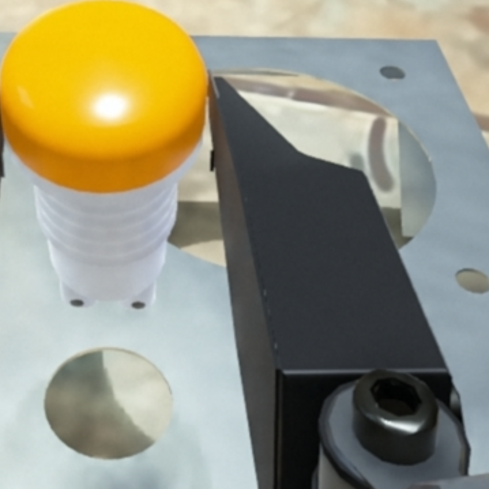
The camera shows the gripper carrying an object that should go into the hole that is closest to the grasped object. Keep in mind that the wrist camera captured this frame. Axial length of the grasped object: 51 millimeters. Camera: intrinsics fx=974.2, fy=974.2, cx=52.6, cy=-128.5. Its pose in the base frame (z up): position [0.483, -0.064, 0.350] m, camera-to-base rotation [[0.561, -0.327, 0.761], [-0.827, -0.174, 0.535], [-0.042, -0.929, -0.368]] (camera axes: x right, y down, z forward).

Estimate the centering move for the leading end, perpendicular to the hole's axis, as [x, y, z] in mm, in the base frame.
[-0.5, 0.5, 0.0]

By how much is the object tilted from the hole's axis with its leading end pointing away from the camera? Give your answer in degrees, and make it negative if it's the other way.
14

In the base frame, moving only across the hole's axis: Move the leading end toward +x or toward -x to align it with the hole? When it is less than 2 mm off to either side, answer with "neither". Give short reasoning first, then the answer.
Move to the right ≈ -0.7 mm, along [0.54, -0.84, 0.00]
Move further from the camera ≈ -0.2 mm, along [0.84, 0.54, 0.00]
x: -0.7 × 0.54 + -0.2 × 0.84 = -0.5 mm
=> neither

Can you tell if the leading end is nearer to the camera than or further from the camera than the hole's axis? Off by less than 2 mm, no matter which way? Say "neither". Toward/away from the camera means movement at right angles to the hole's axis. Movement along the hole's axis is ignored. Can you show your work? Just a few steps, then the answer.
Leading end at [108, 279], hole at [108, 400]
Gap along the axis ≈ 25.8 mm
Pushed straight in, it lands at [112, 399]
Its miss has a component of 1.0 px further from the camera
Scale that way ≈ 5.22 px/mm
Offset = 1.0 / 5.22 = 0.2 mm
=> neither

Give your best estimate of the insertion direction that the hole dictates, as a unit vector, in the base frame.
[0.00, 0.00, -1.00]

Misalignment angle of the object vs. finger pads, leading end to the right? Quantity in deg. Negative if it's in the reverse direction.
0

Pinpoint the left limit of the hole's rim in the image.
[43, 400]

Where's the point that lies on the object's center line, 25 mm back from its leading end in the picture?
[105, 180]

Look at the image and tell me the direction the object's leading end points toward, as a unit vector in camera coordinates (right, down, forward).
[0.05, 0.81, 0.58]

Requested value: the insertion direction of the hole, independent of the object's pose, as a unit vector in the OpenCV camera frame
[0.04, 0.93, 0.37]

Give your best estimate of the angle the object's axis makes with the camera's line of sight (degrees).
31

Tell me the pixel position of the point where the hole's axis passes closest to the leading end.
[104, 280]
